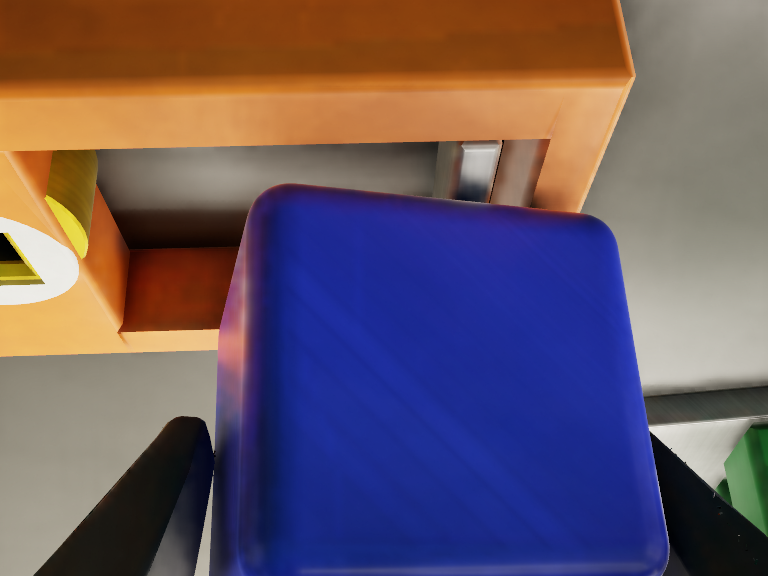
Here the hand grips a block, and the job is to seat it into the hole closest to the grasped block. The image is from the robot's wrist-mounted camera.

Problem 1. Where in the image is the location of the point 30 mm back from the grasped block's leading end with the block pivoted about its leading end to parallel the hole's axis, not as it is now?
(412, 508)

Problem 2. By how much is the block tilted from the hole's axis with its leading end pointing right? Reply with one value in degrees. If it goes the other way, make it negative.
0

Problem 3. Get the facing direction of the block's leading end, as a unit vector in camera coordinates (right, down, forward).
[-0.04, -0.91, 0.42]

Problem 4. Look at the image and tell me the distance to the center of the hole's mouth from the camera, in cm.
11.1 cm

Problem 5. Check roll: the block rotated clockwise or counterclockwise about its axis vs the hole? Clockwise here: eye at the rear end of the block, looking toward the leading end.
clockwise

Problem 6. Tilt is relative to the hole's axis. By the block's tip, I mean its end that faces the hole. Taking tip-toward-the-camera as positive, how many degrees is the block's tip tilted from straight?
2 degrees

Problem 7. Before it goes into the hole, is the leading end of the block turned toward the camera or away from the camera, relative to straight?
toward

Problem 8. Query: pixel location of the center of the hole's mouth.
(296, 252)

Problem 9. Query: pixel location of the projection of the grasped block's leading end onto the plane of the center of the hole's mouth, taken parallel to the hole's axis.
(397, 247)

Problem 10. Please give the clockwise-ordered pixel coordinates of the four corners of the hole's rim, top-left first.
(8, 153), (546, 140), (492, 320), (119, 331)

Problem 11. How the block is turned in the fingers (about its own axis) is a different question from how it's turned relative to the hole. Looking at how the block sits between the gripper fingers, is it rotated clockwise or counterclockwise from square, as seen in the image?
Clockwise

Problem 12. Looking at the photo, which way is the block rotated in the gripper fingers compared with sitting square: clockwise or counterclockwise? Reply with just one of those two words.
clockwise

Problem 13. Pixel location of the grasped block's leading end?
(398, 265)

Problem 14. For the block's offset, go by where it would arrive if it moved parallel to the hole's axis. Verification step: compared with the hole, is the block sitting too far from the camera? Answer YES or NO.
NO

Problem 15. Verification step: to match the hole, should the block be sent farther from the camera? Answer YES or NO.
YES

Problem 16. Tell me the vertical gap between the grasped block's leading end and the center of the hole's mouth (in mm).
2.6 mm

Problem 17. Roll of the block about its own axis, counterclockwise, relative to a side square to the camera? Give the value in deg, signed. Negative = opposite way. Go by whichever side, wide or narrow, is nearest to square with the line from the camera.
-17
